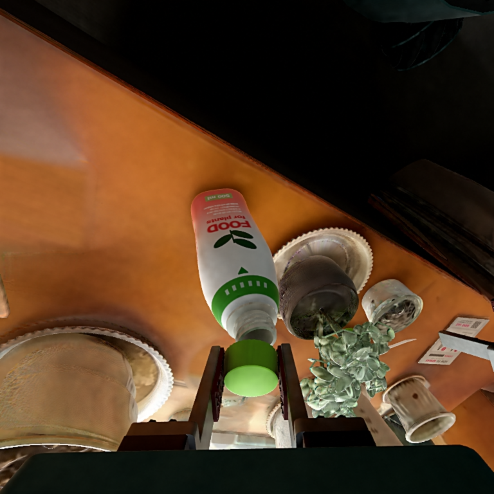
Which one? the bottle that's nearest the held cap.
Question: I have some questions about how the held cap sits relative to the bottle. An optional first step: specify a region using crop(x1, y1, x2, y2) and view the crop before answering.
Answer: crop(190, 280, 310, 400)
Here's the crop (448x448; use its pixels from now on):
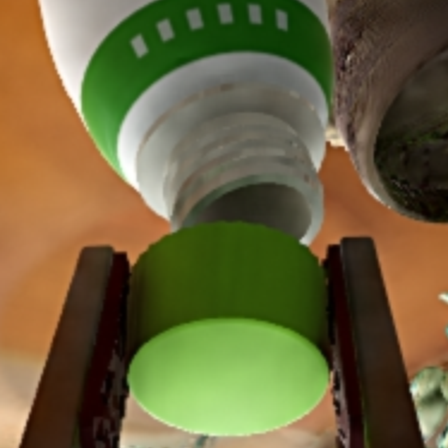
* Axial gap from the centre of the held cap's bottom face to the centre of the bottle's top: 9 mm
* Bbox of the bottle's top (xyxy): [179, 173, 323, 277]
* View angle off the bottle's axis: 52°
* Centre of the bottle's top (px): [252, 226]
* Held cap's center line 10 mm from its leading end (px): [228, 343]
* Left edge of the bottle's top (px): [180, 249]
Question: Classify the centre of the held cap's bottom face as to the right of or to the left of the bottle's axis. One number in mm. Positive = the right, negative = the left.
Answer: -7
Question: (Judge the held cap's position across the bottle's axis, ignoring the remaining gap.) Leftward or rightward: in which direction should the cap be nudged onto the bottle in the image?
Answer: Rightward
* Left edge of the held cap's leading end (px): [130, 298]
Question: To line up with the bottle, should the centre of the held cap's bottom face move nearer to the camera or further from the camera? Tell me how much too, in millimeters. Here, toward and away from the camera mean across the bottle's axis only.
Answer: Nearer, 1 mm
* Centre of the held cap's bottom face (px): [227, 286]
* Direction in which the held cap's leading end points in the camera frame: [0.00, -0.55, 0.83]
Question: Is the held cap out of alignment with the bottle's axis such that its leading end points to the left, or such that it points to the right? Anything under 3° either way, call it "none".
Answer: Right
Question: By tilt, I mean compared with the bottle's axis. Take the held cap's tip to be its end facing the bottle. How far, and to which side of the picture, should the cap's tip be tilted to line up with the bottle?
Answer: 12° to the left
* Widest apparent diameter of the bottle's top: 149 px
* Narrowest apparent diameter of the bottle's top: 96 px
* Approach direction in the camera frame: [-0.21, -0.53, 0.82]
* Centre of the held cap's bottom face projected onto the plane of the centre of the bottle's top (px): [215, 240]
